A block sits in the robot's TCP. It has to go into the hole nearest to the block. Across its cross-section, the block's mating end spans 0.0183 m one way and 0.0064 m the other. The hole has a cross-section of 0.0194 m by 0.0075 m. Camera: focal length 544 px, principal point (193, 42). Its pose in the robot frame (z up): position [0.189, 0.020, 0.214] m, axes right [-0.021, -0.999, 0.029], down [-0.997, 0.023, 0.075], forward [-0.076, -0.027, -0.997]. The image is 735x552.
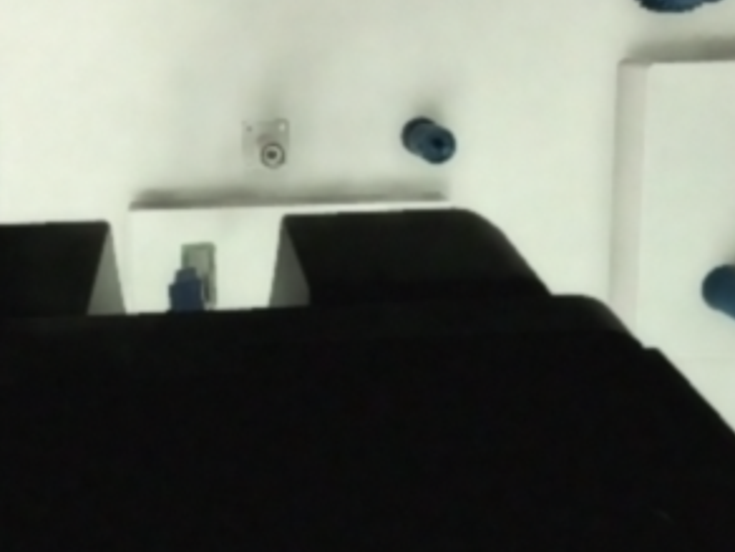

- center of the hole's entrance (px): (199, 275)
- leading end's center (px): (190, 297)
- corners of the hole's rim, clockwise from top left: (188, 249), (209, 249), (210, 301), (189, 302)
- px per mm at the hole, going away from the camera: 2.7
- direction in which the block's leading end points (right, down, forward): [-0.02, -0.06, 1.00]
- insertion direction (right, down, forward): [-0.03, -0.08, 1.00]
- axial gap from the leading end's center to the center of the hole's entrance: 0.030 m
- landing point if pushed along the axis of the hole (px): (188, 252)
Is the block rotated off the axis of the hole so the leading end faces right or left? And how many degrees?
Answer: 0°
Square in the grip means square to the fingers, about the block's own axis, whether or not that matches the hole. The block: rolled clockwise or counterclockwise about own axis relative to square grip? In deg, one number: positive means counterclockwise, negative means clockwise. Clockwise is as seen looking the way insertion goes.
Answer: 8
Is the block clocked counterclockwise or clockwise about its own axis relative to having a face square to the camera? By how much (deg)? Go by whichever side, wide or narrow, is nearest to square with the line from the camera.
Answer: counterclockwise, 8°
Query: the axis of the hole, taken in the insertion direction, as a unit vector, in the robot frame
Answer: [0.00, 0.00, -1.00]
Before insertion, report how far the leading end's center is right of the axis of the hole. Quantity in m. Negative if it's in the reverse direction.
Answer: -0.003
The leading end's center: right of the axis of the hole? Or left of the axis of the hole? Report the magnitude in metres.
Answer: left, 0.003 m
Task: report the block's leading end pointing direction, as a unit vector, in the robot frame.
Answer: [-0.02, -0.01, -1.00]
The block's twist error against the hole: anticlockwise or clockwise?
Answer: The twist error is anticlockwise.
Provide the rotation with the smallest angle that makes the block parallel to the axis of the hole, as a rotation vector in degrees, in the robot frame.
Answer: [0, -1, 0]
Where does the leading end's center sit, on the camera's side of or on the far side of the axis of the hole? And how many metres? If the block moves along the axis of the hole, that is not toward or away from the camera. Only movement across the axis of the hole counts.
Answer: camera's side, 0.009 m
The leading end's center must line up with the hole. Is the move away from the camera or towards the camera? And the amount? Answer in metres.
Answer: away, 0.009 m
